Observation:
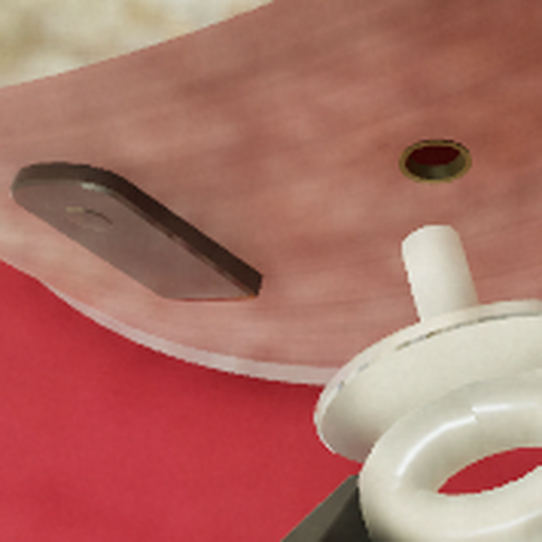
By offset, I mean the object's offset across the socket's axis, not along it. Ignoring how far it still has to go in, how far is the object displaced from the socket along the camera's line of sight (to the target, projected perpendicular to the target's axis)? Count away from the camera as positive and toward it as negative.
-8.0 mm
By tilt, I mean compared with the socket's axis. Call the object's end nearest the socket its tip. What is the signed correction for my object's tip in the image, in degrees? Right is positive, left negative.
11°
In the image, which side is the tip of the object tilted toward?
Left
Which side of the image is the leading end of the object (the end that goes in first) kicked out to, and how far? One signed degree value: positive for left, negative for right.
11°
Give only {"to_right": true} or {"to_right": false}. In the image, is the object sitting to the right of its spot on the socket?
{"to_right": false}
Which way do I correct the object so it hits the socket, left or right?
right
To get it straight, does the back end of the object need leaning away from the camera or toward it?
Away from the camera
